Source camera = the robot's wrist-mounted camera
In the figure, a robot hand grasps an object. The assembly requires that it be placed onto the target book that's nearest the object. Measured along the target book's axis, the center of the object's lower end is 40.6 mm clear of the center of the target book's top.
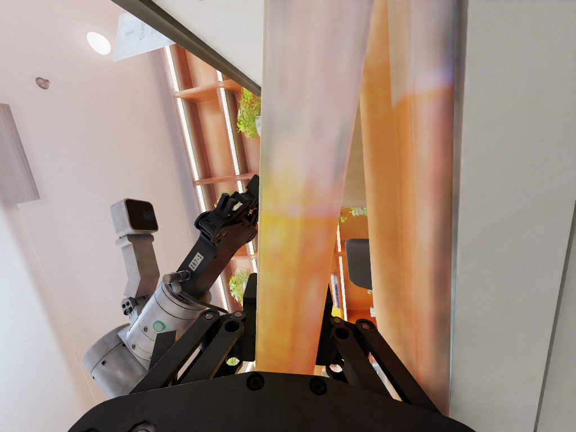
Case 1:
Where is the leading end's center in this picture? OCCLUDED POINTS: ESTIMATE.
(306, 233)
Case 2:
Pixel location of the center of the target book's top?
(377, 215)
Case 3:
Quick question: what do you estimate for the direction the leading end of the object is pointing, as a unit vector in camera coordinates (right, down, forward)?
[1.00, 0.07, 0.01]
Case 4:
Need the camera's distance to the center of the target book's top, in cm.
14.1 cm
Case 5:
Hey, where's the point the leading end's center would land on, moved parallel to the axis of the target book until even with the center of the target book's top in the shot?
(378, 229)
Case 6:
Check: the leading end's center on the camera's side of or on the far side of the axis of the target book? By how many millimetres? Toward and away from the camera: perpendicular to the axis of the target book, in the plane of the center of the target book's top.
Hard to tell from this view: probably between 4 mm to the camera's side and 17 mm to the far side. A closer look or another angle would help.
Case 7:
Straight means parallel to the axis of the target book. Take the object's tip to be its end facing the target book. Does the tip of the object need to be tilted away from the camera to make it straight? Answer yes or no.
no
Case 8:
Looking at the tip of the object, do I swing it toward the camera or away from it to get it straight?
Toward
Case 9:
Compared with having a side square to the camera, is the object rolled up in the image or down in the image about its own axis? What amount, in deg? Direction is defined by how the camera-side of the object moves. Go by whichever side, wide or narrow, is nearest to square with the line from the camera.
down, 26.5°
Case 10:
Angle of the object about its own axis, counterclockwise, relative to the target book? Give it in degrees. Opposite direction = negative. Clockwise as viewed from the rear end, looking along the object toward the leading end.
-8.1
